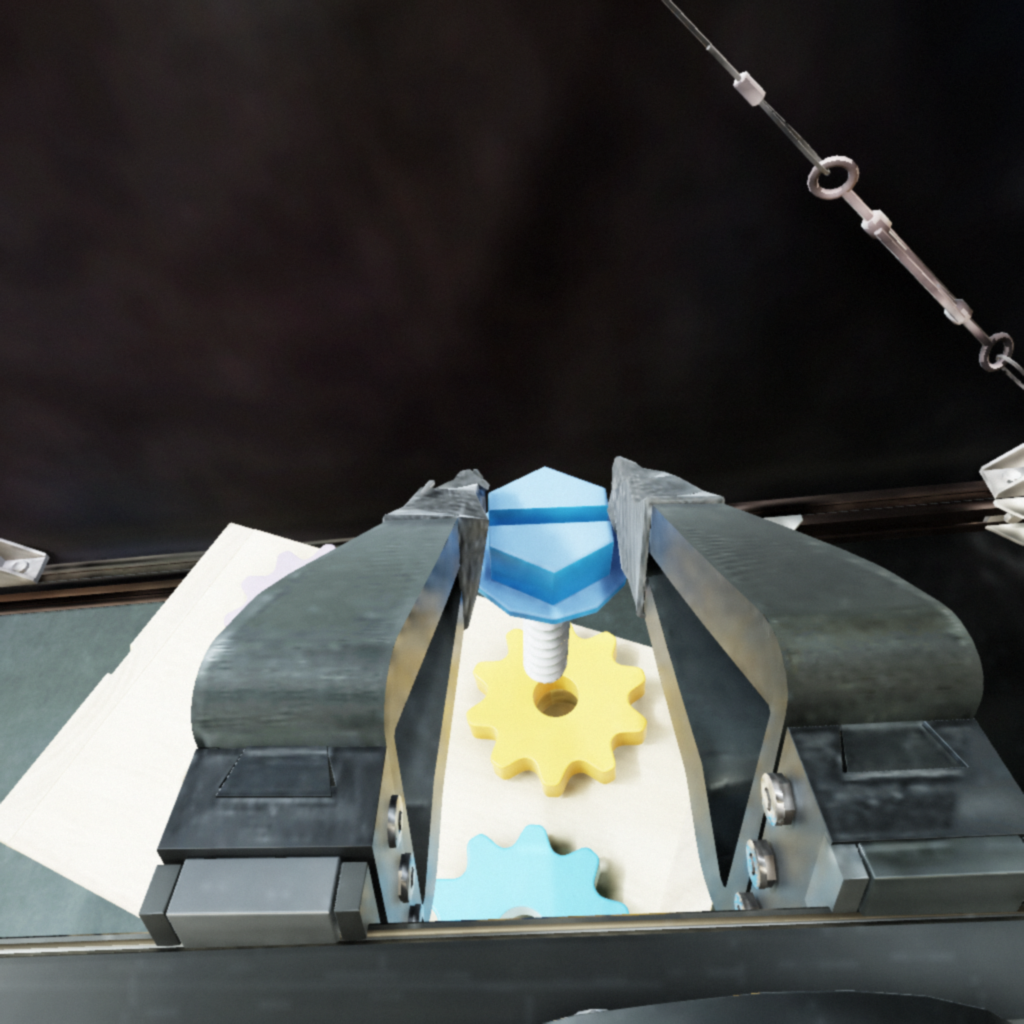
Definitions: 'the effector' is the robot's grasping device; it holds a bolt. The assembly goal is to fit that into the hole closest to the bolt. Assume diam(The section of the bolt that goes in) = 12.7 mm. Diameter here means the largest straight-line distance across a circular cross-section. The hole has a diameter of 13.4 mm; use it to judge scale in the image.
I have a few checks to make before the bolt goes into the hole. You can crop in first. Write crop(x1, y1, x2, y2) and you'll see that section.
crop(400, 500, 730, 830)
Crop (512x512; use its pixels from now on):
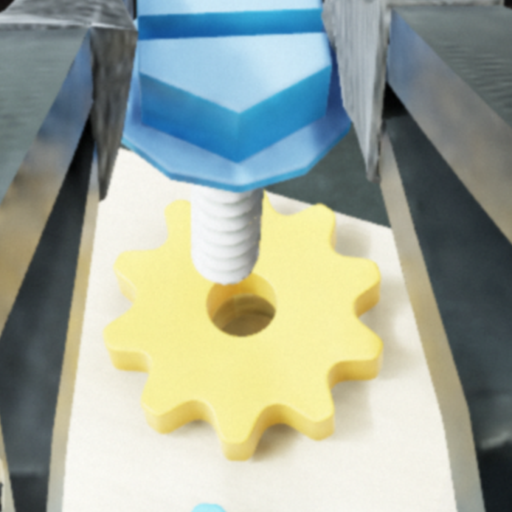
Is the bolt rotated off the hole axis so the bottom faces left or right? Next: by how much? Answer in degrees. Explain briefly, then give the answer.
Bottom at [225, 254]
50 mm back along its center line: [230, 66]
If it were straight, that would be at [195, 68]
The difference has a component of 35.2 px right
At about 7.52 px/mm, that's 35.2 / 7.52 = 4.7 mm
Its top leans asin(4.7 / 50) = 5° that way, so its bottom points left
So: 5° left
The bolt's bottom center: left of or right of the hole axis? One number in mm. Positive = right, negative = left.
-1.5
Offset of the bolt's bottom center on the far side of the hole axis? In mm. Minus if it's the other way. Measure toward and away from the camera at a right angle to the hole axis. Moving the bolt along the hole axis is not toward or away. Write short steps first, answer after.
Bottom at [225, 254], hole at [241, 303]
Gap along the axis ≈ 33.3 mm
Pushed straight in, it lands at [240, 342]
Its miss has a component of 38.7 px toward the camera
Scale that way ≈ 4.92 px/mm
Offset = 38.7 / 4.92 = 7.9 mm
So: -7.9
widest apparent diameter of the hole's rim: 71 px
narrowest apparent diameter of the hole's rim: 64 px
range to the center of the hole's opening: 23.1 cm
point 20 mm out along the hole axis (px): [233, 251]
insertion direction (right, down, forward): [0.11, 0.65, 0.75]
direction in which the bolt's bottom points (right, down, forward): [0.02, 0.65, 0.76]
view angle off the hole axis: 27°
